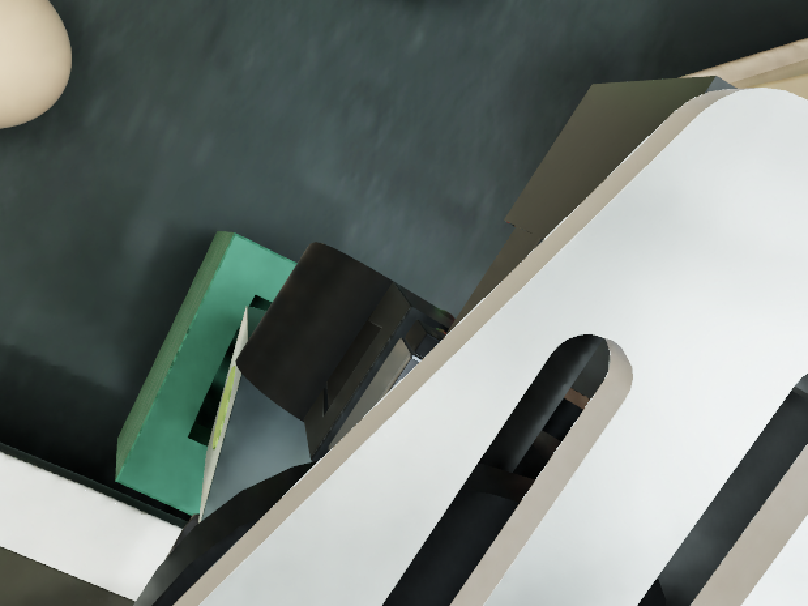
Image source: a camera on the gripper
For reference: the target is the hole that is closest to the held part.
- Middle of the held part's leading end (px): (269, 390)
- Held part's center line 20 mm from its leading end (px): (272, 422)
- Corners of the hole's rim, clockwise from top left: (254, 293), (336, 333), (270, 475), (186, 437)
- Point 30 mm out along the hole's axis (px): (284, 411)
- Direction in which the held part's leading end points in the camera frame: [0.01, -0.11, 0.99]

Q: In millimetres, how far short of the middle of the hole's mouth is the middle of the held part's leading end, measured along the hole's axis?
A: Hard to tell when looking along the axis: roughly 0 to 21 mm. A side view would help.
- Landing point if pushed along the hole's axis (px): (263, 382)

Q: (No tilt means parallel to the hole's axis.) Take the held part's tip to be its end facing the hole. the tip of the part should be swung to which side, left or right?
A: left

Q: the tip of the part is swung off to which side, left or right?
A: right

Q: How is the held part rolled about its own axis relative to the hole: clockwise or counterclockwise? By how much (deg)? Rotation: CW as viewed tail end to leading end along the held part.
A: 11° counterclockwise

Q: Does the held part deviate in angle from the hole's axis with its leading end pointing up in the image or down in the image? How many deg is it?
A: 8° up

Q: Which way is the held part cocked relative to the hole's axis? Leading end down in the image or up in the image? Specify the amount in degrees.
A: 8° up

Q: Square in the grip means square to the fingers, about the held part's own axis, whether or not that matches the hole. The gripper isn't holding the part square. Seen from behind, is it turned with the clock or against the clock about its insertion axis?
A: It's turned against the clock.

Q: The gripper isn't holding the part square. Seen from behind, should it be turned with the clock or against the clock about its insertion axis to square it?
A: It should be turned with the clock.
